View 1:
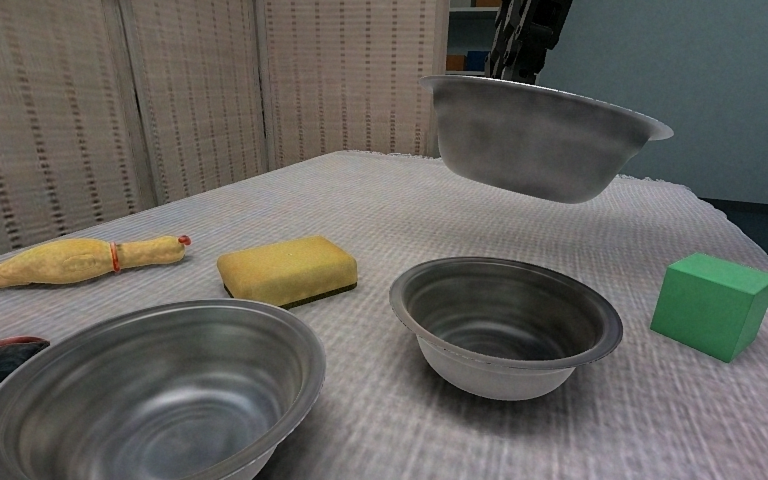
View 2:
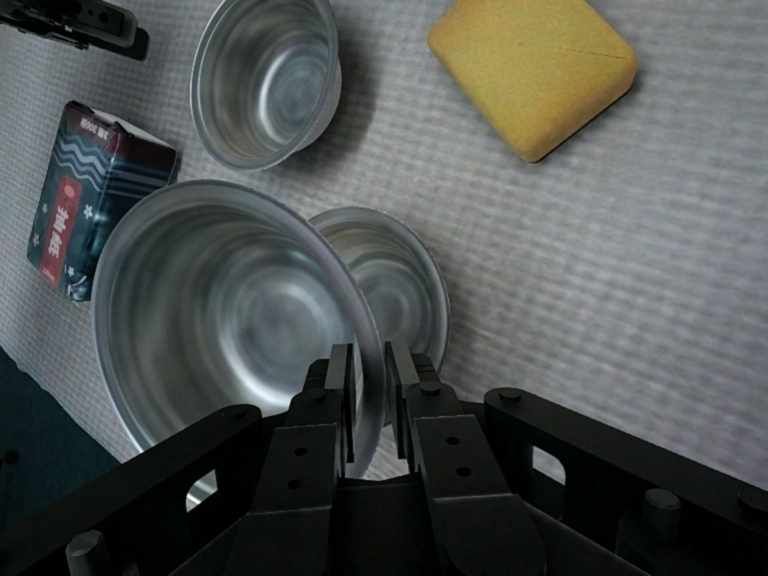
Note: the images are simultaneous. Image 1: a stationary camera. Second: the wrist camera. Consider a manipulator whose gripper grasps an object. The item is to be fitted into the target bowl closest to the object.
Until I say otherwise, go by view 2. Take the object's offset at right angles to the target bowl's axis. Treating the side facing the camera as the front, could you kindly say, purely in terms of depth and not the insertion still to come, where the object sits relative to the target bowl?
In front of it
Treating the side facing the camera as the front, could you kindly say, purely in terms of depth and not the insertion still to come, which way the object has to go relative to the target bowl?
Toward the back
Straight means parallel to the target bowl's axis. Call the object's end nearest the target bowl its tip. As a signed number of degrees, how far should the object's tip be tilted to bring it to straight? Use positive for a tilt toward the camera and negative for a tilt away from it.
+5.7°
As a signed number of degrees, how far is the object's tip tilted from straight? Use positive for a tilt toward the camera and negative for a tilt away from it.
-5.7°
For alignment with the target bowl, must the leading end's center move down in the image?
No
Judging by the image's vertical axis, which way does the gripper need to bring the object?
Up
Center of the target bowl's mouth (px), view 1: (499, 299)
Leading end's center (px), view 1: (511, 189)
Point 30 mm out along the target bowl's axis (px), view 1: (505, 253)
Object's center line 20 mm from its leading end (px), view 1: (522, 154)
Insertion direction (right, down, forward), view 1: [-0.03, 0.94, 0.35]
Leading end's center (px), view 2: (286, 329)
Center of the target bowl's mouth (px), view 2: (344, 318)
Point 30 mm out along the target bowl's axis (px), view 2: (313, 320)
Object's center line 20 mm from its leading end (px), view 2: (260, 343)
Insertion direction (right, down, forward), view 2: [0.48, 0.01, 0.87]
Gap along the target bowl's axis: 65.5 mm
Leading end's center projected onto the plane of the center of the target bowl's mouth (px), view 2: (361, 321)
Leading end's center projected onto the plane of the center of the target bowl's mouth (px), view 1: (497, 290)
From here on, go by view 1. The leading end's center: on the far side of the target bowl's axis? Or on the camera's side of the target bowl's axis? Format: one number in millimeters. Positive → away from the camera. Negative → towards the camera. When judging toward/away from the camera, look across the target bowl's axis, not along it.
11.7
